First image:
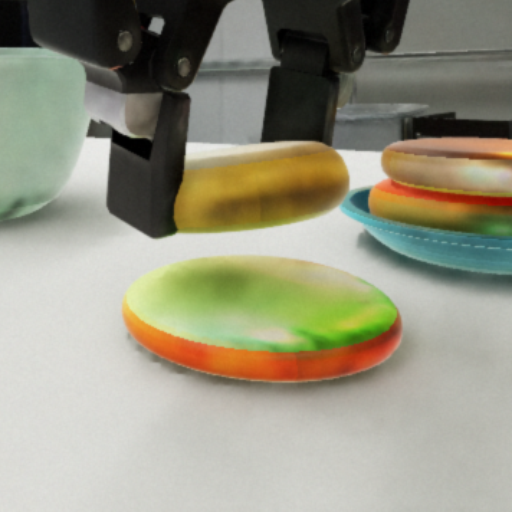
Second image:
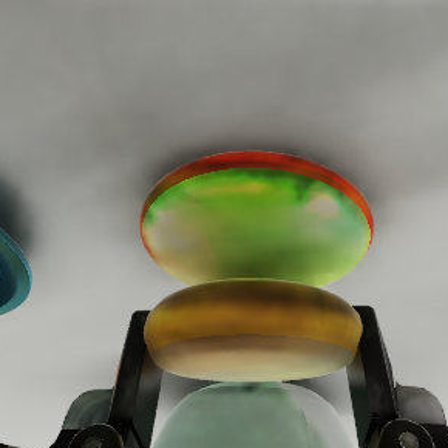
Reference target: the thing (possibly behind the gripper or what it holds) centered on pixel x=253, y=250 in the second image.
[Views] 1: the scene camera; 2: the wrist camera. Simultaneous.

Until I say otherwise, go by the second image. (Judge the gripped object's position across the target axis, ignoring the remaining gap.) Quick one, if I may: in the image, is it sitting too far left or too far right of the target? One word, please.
right

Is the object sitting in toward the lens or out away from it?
out

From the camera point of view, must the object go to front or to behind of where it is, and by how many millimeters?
To front, 5 mm

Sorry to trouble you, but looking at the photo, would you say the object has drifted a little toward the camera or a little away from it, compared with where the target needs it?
away

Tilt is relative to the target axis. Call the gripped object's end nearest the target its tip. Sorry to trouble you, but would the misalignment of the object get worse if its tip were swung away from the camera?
No

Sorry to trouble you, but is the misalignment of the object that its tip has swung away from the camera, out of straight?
No

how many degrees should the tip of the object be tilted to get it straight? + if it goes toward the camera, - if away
-8°
